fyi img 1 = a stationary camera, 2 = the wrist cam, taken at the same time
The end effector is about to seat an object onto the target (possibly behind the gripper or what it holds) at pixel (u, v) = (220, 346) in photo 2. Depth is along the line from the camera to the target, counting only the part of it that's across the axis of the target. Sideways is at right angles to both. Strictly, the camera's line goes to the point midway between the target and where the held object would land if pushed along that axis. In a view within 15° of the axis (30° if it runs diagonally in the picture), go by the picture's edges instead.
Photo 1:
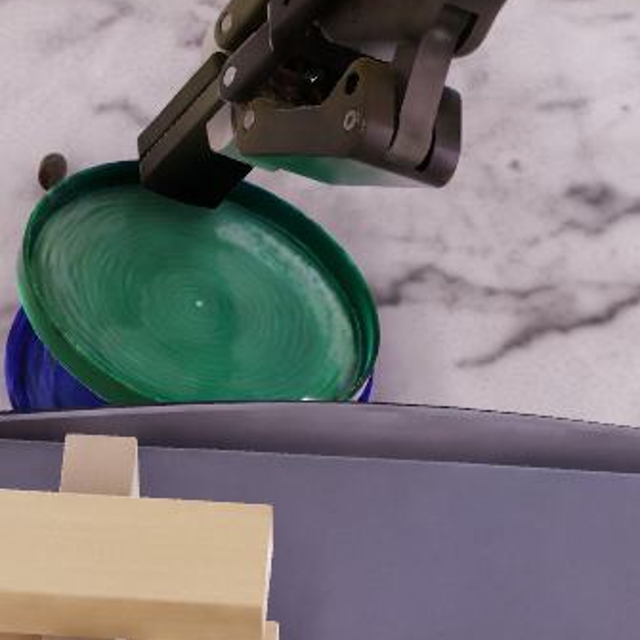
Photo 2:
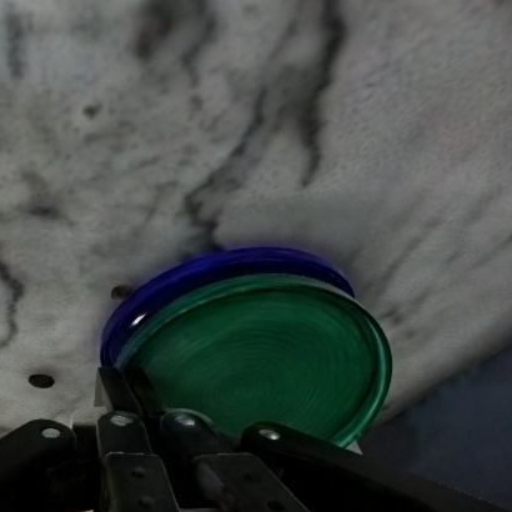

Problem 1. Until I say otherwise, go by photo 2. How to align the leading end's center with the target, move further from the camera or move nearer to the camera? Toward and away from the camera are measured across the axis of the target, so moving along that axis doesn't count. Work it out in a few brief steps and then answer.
Photo 2: leading end at (235, 388), target at (220, 346)
Photo 1: leading end at (193, 311), target at (188, 361)
Let g be the gap along the axis, d the offset away from photo 2's camera, and s the offset to the right in photo 2
s ≈ 0.6 mm
In photo 2 it looks 15.3 mm out along the axis: 0.83 g + 0.55 d = 15.3
In photo 1 it looks 1.3 mm across the axis (right is positive): -0.85 d + 0.52 s = 1.3
Solving: g = 19.2 mm, d = -1.2 mm
Answer: Further
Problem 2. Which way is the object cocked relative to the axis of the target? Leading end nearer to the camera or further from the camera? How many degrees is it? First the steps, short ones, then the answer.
If it were straight, the object would be seen about 61° from end-on
It's seen about 42° from end-on
Its back end leans 61 - 42 = 19° nearer to the camera, so its leading end points further from the camera
Answer: 19° further
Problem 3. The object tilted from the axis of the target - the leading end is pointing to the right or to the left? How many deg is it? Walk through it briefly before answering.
Leading end at (235, 388)
10 mm back along its center line: (244, 408)
If it were straight, that would be at (244, 414)
The difference has a component of 1.8 px to the right
At about 3.29 px/mm, that's 1.8 / 3.29 = 0.5 mm
Its back end leans asin(0.5 / 10) = 3° that way, so its leading end points to the left
Answer: 3° left
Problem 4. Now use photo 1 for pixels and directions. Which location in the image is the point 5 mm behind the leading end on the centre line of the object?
(199, 296)
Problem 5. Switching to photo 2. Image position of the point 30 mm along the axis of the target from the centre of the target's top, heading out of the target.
(243, 419)
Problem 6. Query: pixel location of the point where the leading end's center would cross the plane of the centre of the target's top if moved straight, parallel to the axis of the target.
(221, 344)
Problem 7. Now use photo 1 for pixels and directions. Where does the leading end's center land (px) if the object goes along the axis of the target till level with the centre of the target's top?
(194, 360)
